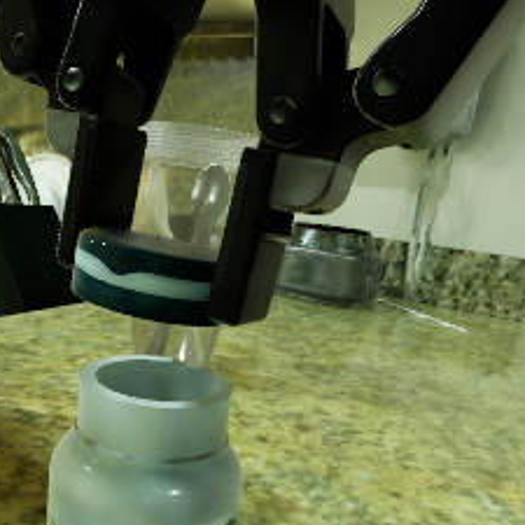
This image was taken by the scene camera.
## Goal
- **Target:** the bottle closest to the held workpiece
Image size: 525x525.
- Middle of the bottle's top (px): (157, 377)
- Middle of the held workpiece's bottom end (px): (152, 301)
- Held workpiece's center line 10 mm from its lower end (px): (160, 262)
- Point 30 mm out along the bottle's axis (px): (171, 258)
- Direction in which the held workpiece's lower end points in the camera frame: [-0.20, 0.94, 0.29]
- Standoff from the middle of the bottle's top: 0.0181 m
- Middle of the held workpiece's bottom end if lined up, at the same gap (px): (165, 307)
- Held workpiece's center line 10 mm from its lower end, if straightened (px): (156, 261)
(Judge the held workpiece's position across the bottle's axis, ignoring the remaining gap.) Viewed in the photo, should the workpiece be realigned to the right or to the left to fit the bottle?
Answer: Right
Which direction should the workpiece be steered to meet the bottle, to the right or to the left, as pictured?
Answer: It should be steered to the right.
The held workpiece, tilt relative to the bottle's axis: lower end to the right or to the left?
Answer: Left
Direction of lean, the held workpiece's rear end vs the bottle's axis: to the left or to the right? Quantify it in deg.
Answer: Right, 5°
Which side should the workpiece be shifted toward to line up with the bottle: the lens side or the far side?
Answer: the lens side
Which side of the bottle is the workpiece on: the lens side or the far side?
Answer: the far side
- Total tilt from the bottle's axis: 5°
